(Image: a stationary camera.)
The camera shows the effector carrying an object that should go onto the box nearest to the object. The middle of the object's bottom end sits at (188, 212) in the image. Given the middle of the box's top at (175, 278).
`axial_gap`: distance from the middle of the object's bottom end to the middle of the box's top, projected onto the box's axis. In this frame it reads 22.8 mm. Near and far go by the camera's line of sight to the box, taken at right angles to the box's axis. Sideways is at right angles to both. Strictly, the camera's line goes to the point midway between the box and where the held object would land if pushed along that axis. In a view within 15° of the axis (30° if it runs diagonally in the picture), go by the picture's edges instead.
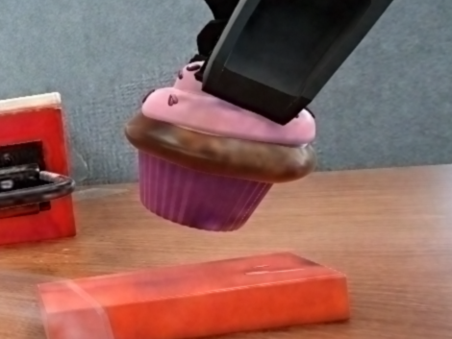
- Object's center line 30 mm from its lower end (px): (214, 122)
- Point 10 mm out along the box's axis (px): (172, 250)
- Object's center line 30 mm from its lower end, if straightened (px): (178, 121)
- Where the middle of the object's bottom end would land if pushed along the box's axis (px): (196, 280)
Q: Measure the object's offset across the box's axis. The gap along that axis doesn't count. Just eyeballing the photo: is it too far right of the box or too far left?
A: It's too far right.
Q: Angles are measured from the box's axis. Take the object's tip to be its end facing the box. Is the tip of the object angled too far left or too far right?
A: Too far left
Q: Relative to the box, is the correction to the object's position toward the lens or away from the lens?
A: Away from the lens
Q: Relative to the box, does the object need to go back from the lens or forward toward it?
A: Back from the lens, 2.0 mm.
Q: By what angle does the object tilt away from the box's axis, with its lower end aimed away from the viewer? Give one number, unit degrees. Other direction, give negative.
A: 8
